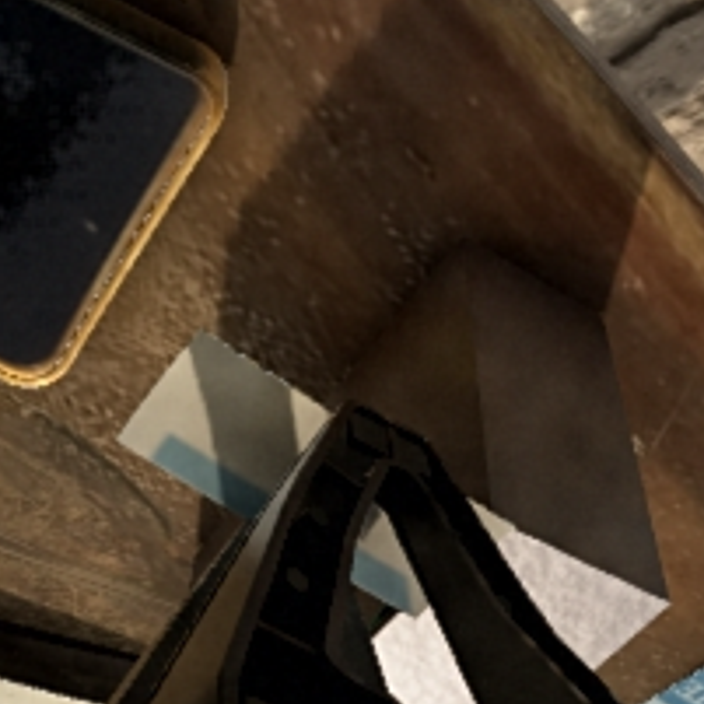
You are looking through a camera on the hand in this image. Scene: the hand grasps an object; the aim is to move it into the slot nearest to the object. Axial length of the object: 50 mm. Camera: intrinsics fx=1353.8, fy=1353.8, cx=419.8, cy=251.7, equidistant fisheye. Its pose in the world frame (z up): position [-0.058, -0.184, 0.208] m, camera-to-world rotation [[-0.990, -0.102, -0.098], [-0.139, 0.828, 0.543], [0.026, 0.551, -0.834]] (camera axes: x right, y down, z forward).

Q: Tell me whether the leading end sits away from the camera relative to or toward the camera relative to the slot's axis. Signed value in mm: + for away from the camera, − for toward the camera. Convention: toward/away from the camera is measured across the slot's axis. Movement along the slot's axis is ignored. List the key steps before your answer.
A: Leading end at (465, 571), slot at (415, 577)
Gap along the axis ≈ 1.0 mm
Pushed straight in, it lands at (471, 573)
Its miss has a component of 48.7 px toward the camera
Scale that way ≈ 3.1 px/mm
Offset = 48.7 / 3.1 = 15.7 mm
Final answer: -15.7
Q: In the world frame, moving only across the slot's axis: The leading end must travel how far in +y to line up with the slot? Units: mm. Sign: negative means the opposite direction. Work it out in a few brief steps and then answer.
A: Move down in the image ≈ 3.8 mm, along [0.35, 0.68, 0.65]
Move away from the camera ≈ 15.7 mm, along [0.30, 0.58, -0.76]
y: 3.8 × 0.68 + 15.7 × 0.58 = 11.7 mm
Final answer: 11.7
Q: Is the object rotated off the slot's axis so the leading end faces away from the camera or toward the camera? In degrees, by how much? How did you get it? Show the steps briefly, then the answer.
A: If it were straight, the object would be seen about 63° from end-on
It's seen about 67° from end-on
Its back end leans 67 - 63 = 4° away from the camera, so its leading end points toward the camera
Final answer: Toward, 4°
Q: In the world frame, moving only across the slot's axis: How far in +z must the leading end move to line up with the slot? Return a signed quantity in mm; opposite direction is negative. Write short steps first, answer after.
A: Move down in the image ≈ 3.8 mm, along [0.35, 0.68, 0.65]
Move away from the camera ≈ 15.7 mm, along [0.30, 0.58, -0.76]
z: 3.8 × 0.65 + 15.7 × -0.76 = -9.5 mm
Final answer: -9.5
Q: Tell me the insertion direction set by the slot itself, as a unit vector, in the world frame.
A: [-0.89, 0.46, 0.00]
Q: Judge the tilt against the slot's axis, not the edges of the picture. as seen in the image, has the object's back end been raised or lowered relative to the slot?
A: it's been raised.
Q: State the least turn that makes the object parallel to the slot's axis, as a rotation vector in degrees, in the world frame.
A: [-3, -6, 1]
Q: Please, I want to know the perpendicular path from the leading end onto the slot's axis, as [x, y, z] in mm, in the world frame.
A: [6.0, 11.6, -9.5]
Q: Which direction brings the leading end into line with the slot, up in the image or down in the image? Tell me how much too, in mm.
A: Down, 3.8 mm
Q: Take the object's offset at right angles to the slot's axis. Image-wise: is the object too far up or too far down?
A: Too far up
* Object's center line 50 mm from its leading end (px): (158, 382)
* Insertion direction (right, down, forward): [0.82, 0.47, 0.33]
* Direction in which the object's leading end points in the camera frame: [0.80, 0.55, 0.24]
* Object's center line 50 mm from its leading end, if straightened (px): (145, 417)
